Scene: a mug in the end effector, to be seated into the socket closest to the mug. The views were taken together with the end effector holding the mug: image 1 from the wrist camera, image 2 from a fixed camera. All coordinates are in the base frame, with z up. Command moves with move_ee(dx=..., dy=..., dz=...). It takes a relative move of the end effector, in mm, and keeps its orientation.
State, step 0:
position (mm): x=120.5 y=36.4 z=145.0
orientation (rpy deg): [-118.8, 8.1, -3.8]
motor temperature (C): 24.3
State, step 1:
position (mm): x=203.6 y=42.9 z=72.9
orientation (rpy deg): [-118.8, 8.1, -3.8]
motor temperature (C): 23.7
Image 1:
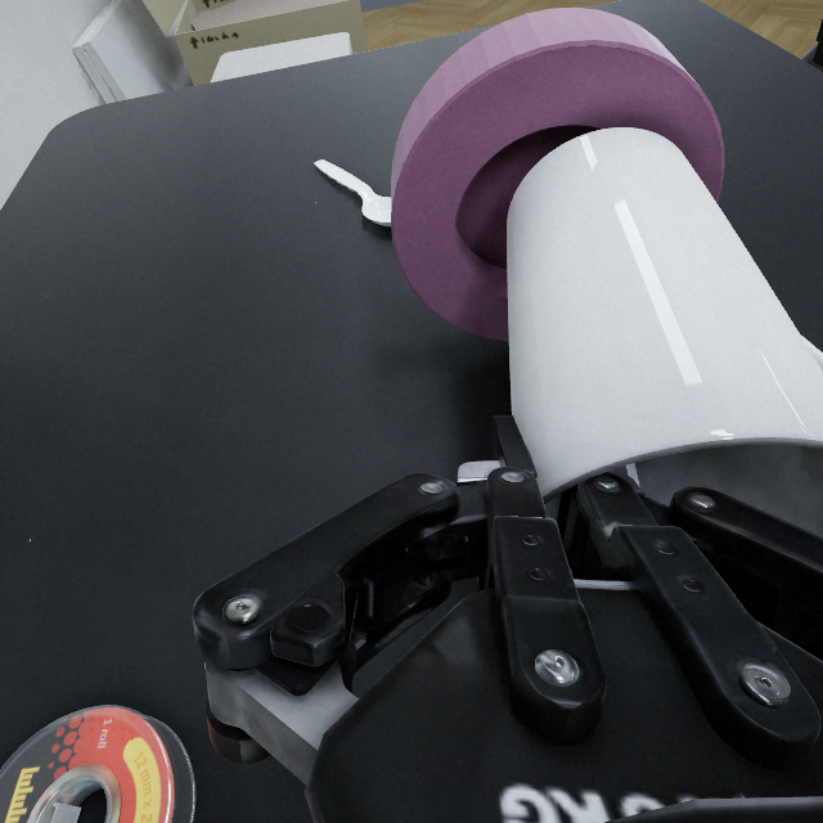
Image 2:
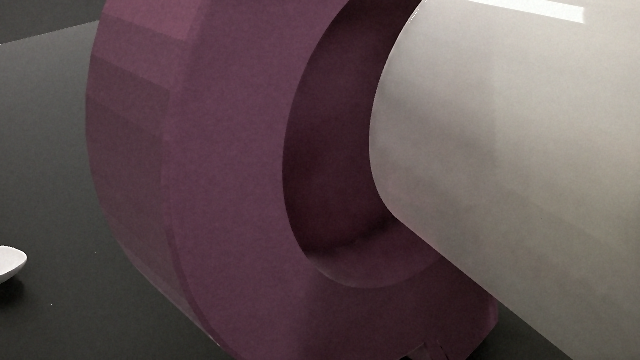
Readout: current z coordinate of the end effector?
72.9
